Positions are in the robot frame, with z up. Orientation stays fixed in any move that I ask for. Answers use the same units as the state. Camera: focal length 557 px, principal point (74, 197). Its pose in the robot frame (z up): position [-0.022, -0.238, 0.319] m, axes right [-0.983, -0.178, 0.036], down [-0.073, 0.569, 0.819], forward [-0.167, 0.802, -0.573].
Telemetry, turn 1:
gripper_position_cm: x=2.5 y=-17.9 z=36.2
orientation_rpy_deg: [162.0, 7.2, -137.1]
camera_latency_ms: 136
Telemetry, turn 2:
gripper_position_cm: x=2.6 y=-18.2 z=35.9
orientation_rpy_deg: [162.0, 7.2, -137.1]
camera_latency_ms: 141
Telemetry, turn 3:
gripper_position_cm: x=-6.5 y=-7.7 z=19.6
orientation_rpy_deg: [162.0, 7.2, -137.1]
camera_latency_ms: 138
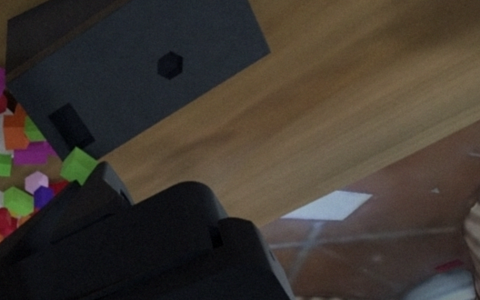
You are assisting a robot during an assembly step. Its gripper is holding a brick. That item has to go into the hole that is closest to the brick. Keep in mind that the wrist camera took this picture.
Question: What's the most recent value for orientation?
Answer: [162.0, 7.2, -137.1]

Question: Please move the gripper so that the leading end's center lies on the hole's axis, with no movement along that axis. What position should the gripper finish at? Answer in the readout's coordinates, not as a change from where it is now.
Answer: x=-5.9 y=-8.5 z=19.2
